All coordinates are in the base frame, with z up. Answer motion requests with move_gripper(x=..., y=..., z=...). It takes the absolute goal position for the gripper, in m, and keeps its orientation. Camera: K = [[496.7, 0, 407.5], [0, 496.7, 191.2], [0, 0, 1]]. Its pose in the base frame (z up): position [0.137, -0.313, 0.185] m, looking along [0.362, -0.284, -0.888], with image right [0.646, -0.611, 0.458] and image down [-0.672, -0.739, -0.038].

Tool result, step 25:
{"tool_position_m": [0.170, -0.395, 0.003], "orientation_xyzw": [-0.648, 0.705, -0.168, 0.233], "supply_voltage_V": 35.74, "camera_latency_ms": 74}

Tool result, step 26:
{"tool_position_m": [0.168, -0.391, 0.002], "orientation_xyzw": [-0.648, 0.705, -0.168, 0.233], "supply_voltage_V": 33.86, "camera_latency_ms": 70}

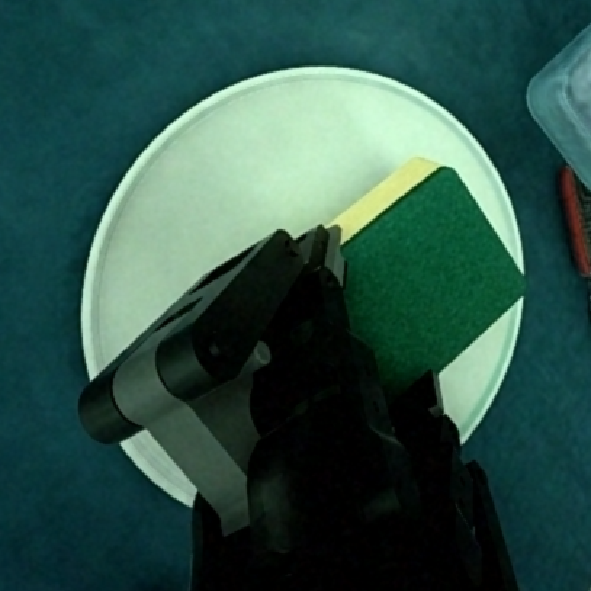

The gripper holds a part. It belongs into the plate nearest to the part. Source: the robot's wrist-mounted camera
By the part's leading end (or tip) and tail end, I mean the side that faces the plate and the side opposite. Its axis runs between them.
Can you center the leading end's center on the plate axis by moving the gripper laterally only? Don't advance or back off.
move_gripper(x=0.167, y=-0.393, z=0.002)

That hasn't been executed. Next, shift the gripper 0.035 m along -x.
move_gripper(x=0.133, y=-0.391, z=0.002)

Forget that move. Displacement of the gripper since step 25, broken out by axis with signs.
[-0.002, 0.004, -0.001]
